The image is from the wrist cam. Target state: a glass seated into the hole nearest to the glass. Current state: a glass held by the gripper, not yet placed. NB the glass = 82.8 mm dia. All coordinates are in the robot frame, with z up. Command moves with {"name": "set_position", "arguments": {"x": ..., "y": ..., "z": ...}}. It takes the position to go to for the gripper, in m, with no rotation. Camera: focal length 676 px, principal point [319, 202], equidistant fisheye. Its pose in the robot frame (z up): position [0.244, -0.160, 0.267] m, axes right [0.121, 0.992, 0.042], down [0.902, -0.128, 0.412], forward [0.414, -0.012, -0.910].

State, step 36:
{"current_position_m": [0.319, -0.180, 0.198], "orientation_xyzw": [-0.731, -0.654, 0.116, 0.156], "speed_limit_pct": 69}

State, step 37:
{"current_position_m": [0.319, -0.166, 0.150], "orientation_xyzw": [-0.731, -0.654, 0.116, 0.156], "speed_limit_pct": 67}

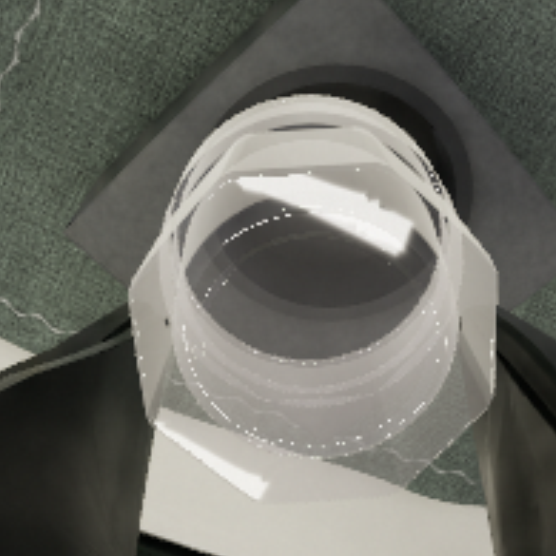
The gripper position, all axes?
[0.319, -0.166, 0.150]
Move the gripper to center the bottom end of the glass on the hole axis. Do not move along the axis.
{"name": "set_position", "arguments": {"x": 0.323, "y": -0.157, "z": 0.150}}
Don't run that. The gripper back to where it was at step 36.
{"name": "set_position", "arguments": {"x": 0.319, "y": -0.180, "z": 0.198}}
